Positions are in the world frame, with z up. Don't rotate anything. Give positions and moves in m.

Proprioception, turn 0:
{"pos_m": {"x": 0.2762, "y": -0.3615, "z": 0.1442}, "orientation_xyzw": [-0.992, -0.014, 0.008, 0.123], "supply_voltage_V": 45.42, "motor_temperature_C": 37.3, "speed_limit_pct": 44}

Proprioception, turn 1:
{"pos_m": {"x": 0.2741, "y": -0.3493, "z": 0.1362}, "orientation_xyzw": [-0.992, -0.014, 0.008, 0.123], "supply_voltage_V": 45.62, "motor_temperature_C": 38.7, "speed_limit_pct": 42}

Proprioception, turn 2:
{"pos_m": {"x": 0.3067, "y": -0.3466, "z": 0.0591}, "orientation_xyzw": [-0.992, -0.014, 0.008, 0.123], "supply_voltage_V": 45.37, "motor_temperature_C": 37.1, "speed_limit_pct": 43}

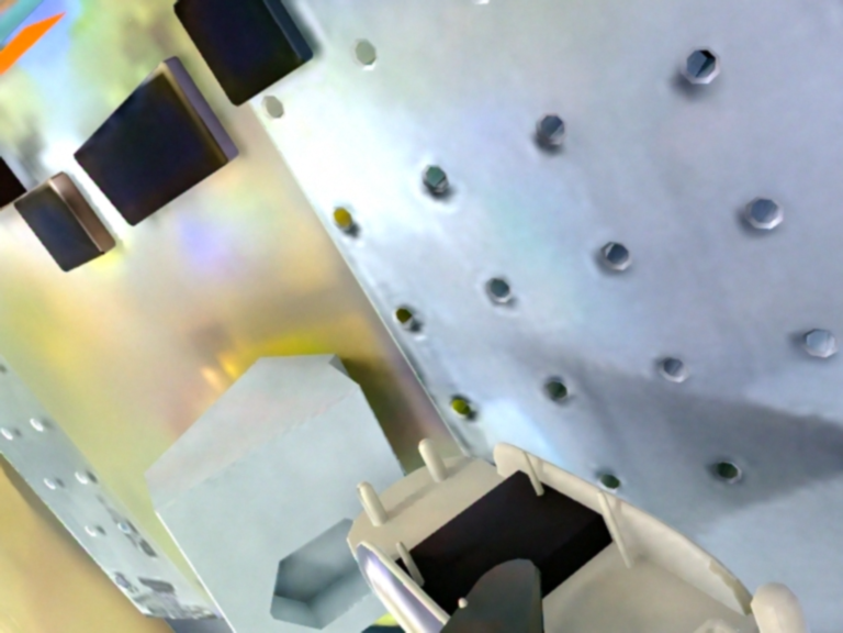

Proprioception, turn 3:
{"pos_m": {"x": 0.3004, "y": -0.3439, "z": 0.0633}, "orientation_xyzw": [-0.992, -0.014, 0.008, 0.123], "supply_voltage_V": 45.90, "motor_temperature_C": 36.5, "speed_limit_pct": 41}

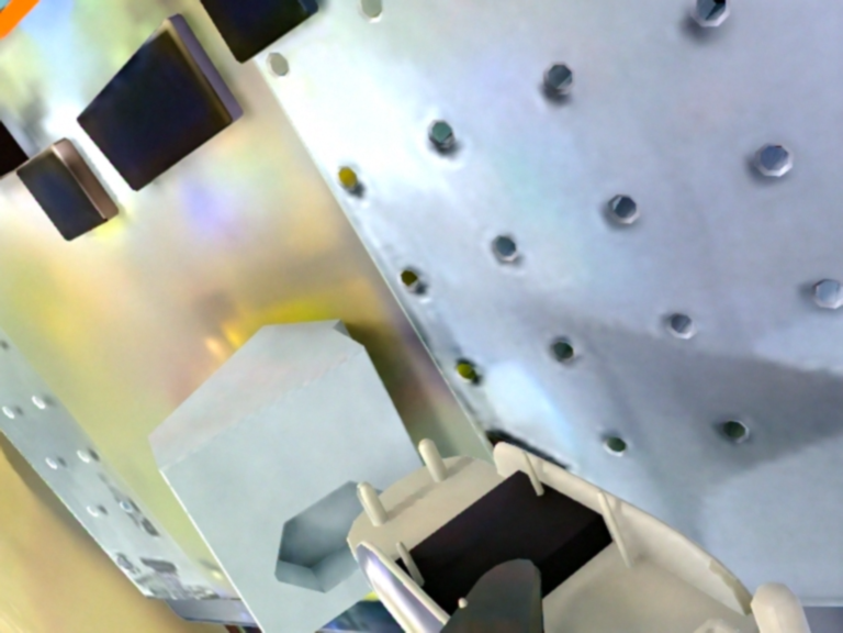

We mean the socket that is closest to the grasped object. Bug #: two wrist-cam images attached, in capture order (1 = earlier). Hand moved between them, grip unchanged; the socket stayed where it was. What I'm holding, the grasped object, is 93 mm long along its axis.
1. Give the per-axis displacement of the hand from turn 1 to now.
{"x": 0.0263, "y": 0.0054, "z": -0.0729}

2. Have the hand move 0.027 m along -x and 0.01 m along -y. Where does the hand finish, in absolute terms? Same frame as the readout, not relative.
{"x": 0.2734, "y": -0.3539, "z": 0.0633}
